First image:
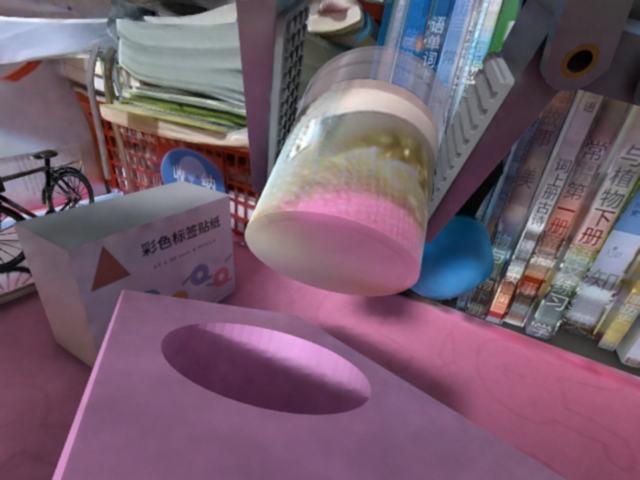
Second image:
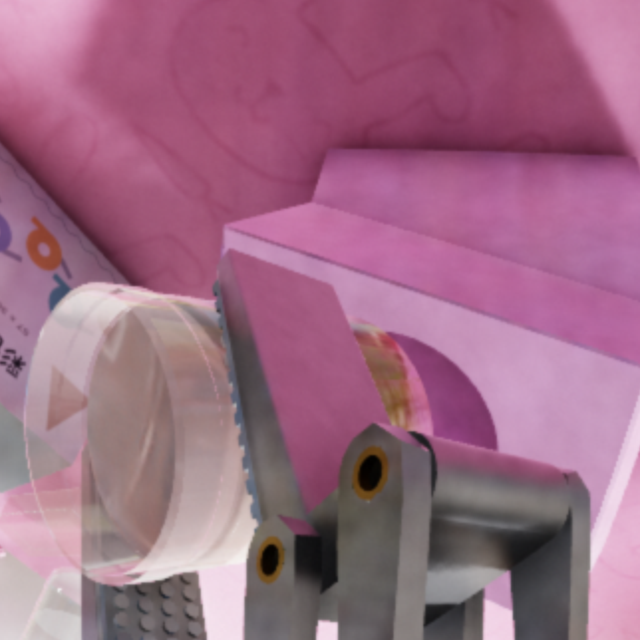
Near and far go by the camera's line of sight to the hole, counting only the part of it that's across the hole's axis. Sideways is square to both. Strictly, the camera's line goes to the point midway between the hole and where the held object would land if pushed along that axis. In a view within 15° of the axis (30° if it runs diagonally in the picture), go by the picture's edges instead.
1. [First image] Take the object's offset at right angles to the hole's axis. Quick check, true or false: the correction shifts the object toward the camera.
True

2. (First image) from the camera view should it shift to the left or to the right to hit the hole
to the left

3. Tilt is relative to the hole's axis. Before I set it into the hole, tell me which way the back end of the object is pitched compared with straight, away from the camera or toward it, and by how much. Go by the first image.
Away from the camera by 21.3°

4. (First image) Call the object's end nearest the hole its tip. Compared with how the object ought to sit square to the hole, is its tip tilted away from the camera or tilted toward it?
Toward it

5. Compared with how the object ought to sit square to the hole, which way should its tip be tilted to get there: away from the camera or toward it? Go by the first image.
Away from the camera

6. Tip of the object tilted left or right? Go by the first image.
Left

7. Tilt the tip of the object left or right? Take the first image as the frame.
Right

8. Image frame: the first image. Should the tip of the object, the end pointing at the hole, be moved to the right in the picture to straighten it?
Yes
